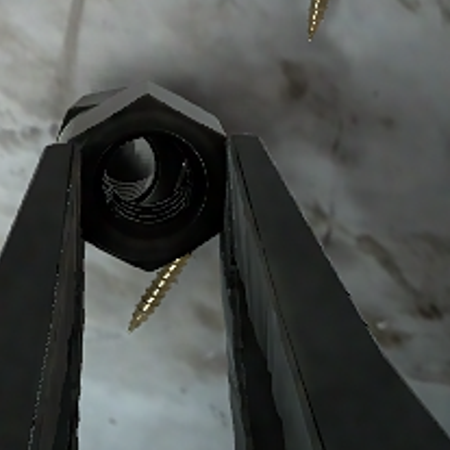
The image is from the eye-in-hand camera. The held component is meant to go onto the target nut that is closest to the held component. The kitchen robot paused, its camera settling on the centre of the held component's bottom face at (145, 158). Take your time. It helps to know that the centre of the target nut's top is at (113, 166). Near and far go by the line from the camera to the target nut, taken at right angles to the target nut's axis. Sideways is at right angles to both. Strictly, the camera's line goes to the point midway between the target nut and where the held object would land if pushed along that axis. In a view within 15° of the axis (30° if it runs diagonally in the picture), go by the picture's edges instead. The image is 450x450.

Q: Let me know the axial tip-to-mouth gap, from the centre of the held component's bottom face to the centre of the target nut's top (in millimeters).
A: 10 mm
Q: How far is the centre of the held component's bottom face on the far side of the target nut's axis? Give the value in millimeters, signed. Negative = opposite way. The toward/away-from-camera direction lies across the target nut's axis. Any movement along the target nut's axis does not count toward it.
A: -7
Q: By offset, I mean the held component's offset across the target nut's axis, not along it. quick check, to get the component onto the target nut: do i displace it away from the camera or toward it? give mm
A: away from the camera, 7 mm
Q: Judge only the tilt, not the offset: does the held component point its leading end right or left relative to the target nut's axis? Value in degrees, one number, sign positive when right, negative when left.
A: -9
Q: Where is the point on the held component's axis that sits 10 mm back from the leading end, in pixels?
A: (148, 182)
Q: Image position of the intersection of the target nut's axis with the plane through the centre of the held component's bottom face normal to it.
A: (101, 187)
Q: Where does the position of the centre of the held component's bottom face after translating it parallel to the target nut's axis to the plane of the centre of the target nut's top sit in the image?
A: (154, 140)
